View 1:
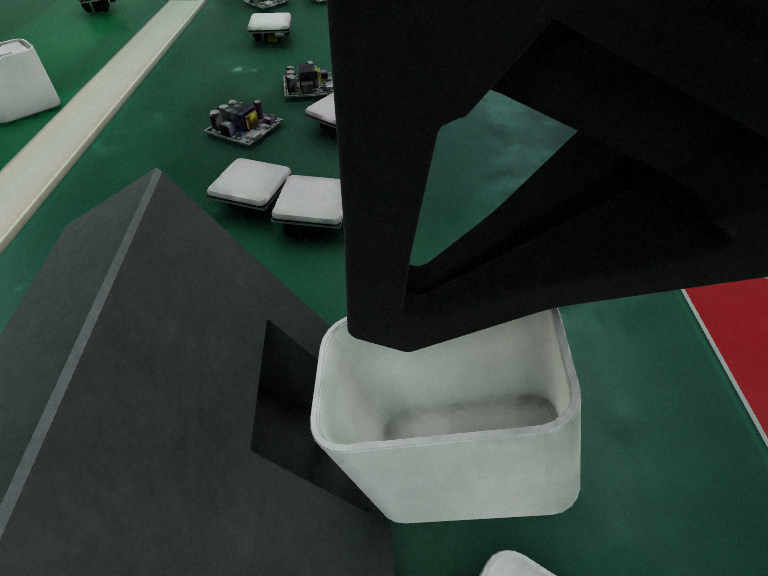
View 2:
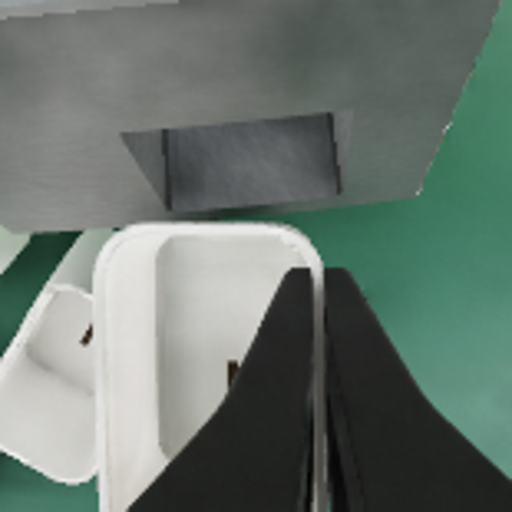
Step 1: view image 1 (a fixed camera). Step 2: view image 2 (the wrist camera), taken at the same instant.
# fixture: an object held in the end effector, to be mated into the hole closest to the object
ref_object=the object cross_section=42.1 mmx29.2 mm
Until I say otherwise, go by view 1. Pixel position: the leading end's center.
(351, 428)
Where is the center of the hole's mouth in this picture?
(322, 420)
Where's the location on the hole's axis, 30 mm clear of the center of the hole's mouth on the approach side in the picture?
(440, 378)
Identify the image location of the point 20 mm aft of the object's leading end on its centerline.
(441, 418)
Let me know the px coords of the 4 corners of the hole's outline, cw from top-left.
(267, 318), (368, 401), (374, 516), (249, 450)
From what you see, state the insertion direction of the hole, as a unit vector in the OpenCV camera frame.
[-0.87, 0.38, 0.32]
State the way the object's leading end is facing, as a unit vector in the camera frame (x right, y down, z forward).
[-0.96, 0.17, 0.23]
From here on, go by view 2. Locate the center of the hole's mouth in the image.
(246, 170)
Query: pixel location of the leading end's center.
(221, 222)
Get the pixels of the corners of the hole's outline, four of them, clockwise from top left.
(118, 132), (354, 109), (342, 195), (168, 213)
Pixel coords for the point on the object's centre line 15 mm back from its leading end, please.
(222, 321)
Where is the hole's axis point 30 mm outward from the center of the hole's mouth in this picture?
(267, 366)
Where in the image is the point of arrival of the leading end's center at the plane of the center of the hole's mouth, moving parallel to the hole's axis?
(216, 172)
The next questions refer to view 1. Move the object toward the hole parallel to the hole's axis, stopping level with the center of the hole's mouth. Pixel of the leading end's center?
(321, 438)
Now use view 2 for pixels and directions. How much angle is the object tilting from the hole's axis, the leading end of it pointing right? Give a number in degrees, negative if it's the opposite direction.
+4.9
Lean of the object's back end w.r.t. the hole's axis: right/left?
left
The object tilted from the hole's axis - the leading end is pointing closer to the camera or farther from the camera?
closer
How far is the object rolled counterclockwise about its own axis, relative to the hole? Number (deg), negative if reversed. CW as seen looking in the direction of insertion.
+0.1
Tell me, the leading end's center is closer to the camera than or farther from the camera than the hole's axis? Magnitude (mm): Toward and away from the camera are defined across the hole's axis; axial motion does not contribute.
0.1 mm closer
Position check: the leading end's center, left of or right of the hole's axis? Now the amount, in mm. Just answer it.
4.6 mm left
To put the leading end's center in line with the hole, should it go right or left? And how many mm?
4.6 mm right
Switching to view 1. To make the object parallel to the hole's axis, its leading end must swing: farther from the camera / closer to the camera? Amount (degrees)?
8.1° farther
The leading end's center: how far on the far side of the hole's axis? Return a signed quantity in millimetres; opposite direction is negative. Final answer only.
-2.8
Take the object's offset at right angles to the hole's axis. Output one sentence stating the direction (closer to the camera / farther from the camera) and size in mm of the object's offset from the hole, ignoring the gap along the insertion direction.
The object is 2.8 mm closer to the camera.
